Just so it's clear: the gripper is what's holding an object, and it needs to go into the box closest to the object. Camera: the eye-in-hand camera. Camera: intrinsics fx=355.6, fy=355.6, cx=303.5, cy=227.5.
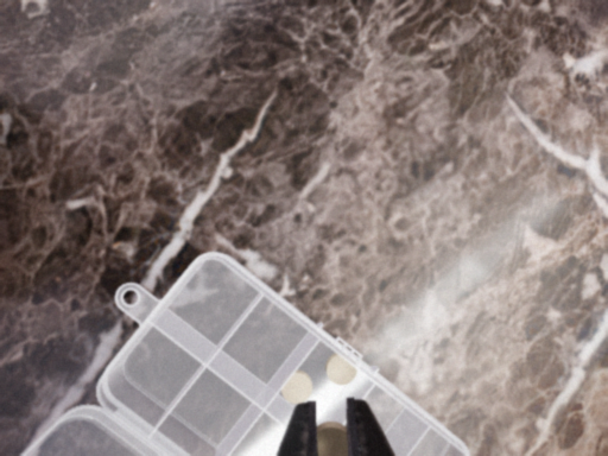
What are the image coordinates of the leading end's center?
[331, 439]
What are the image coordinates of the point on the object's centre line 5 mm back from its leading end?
[332, 451]
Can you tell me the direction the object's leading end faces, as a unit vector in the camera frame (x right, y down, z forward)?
[0.05, -0.04, 1.00]
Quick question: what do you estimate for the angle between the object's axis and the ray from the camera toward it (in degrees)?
33 degrees
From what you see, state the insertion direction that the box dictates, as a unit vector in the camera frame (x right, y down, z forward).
[-0.06, 0.00, 1.00]
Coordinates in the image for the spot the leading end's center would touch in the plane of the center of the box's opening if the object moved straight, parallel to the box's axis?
[321, 396]
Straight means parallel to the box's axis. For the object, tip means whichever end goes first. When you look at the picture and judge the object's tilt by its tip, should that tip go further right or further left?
The tip should go further left.
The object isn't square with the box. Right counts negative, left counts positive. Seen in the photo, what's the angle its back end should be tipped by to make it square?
-7°
